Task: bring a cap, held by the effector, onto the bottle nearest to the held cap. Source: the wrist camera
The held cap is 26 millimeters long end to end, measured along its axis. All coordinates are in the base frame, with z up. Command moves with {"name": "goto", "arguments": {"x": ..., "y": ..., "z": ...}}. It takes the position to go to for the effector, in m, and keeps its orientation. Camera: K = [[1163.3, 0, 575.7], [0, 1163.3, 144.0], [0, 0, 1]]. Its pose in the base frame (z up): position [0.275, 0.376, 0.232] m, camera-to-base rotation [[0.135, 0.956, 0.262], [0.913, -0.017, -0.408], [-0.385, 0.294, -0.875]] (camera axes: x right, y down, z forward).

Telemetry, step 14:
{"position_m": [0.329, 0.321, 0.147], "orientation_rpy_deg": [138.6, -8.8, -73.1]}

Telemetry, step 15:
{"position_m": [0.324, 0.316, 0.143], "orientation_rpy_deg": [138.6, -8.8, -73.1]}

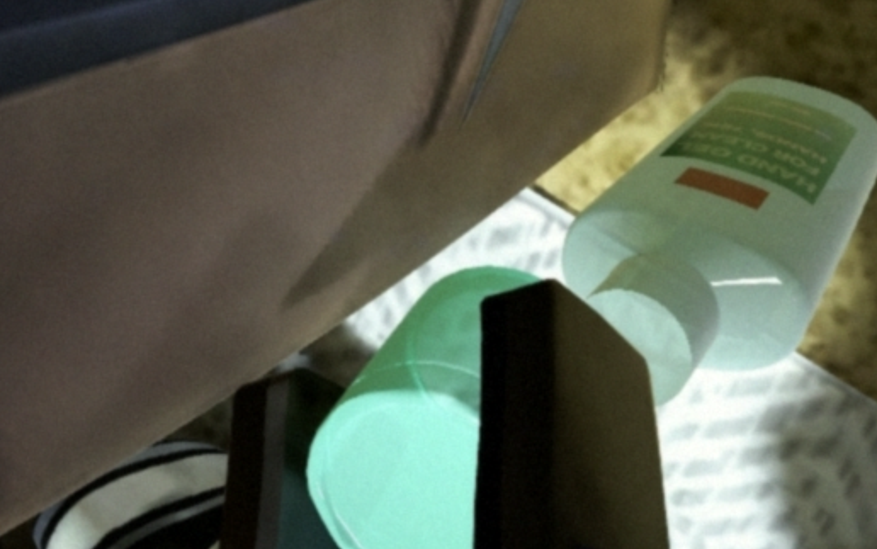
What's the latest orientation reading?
[138.6, -8.8, -73.1]
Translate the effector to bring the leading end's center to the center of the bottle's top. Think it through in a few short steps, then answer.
Now at [0.324, 0.316, 0.143]
Move by [0.013, 0.002, -0.029]
x: 0.324 + 0.013 = 0.337
y: 0.316 + 0.002 = 0.318
z: 0.143 - 0.029 = 0.114
=> {"name": "goto", "arguments": {"x": 0.337, "y": 0.318, "z": 0.114}}
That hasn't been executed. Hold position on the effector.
{"name": "goto", "arguments": {"x": 0.324, "y": 0.316, "z": 0.143}}
